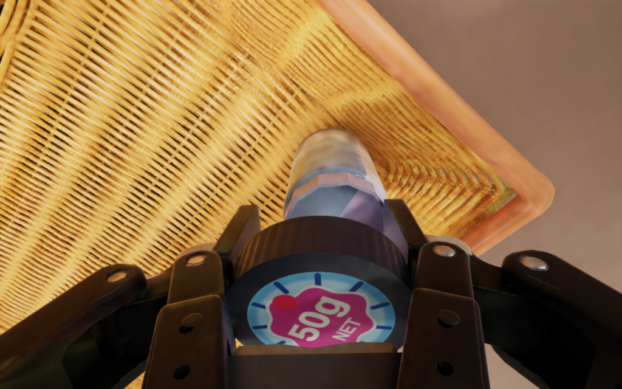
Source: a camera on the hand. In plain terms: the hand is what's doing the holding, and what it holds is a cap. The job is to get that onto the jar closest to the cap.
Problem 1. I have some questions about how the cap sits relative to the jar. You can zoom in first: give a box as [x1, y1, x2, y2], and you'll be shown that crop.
[150, 69, 470, 389]
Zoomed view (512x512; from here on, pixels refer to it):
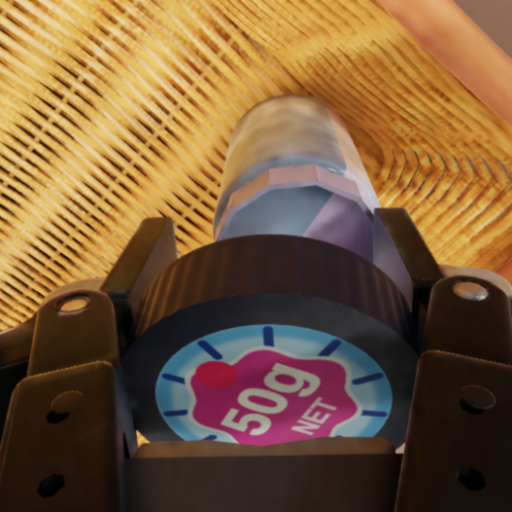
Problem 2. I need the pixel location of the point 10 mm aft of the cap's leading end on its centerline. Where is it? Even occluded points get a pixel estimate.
(271, 386)
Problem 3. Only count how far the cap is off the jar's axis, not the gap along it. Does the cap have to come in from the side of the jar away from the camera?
No
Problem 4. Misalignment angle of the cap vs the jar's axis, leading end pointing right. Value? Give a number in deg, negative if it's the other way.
1.1
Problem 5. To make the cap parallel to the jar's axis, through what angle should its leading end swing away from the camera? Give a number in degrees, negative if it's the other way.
7.4
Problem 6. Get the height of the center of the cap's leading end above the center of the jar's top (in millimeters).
36.8
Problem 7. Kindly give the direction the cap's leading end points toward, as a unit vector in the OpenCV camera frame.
[0.04, -0.56, 0.82]
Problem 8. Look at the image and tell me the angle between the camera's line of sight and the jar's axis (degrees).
33.7
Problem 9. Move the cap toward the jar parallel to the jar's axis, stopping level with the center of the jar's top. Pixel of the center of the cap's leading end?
(272, 239)
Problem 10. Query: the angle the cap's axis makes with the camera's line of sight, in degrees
50.1
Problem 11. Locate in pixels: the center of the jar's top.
(299, 259)
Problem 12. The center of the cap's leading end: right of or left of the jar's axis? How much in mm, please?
6.7 mm left
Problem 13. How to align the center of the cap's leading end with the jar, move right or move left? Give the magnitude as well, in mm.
6.7 mm right
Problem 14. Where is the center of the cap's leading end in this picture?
(272, 340)
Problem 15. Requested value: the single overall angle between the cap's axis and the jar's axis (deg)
7.5
